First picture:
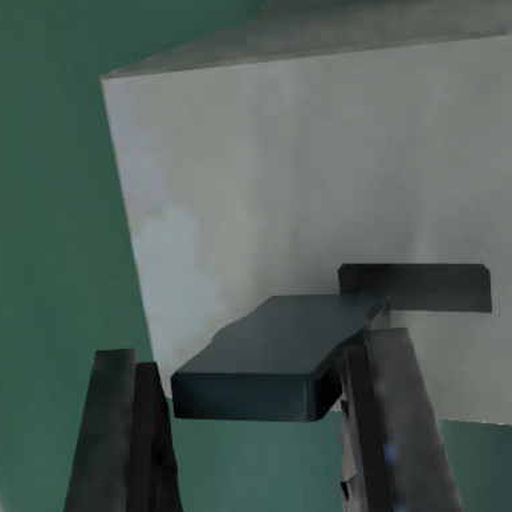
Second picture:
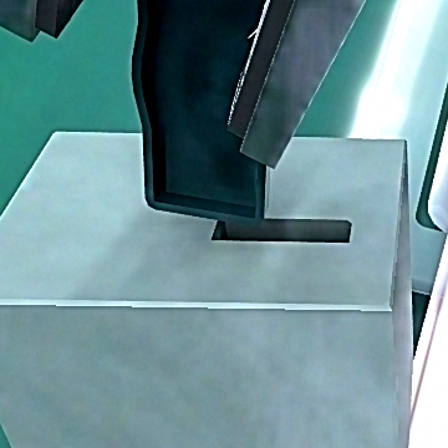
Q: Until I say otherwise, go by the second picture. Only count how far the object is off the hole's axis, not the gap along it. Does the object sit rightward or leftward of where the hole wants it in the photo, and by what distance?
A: Leftward, 9.3 mm
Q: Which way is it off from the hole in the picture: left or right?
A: Left
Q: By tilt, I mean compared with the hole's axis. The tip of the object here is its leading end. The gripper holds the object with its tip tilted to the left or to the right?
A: The tip is tilted to the left.
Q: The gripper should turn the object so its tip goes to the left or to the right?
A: So the tip goes to the right.
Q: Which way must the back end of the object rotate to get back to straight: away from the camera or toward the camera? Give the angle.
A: Toward the camera, 4.3°
